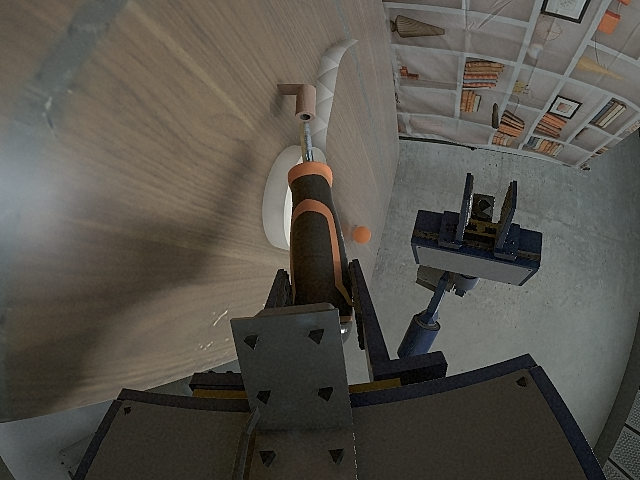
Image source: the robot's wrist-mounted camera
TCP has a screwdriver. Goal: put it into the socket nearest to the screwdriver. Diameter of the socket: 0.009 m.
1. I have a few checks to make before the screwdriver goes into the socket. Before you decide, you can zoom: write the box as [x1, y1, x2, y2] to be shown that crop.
[270, 80, 370, 180]
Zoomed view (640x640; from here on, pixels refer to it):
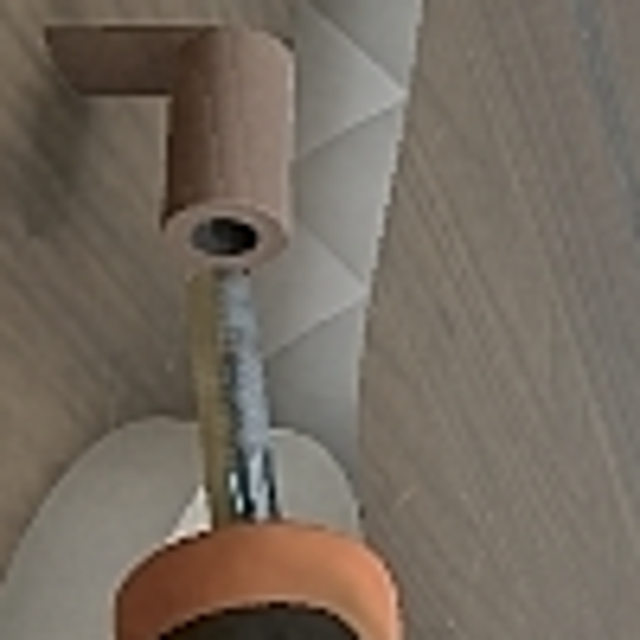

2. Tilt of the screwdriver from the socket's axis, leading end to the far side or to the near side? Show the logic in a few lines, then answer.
If it were straight, the screwdriver would be seen about 58° from end-on
It's seen about 46° from end-on
Its tail end leans 58 - 46 = 12° to the near side, so its leading end points to the far side
Final answer: far side

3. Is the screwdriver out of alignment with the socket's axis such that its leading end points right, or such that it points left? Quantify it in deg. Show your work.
Leading end at [219, 287]
30 mm back along its center line: [238, 465]
If it were straight, that would be at [212, 492]
The difference has a component of 25.4 px right
At about 8.28 px/mm, that's 25.4 / 8.28 = 3.1 mm
Its tail end leans asin(3.1 / 30) = 6° that way, so its leading end points left
Final answer: 6° left

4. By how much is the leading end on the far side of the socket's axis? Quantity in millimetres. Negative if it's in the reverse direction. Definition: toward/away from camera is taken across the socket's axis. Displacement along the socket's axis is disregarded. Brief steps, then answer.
Leading end at [219, 287], socket at [224, 237]
Gap along the axis ≈ 12.2 mm
Pushed straight in, it lands at [222, 210]
Its miss has a component of 26.8 px to the near side
Scale that way ≈ 4.1 px/mm
Offset = 26.8 / 4.1 = 6.5 mm
Final answer: -6.5
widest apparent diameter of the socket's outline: 67 px
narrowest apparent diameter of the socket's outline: 36 px
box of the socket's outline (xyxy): [191, 219, 258, 255]
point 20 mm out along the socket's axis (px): [220, 363]
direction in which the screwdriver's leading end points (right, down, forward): [-0.11, -0.93, 0.35]
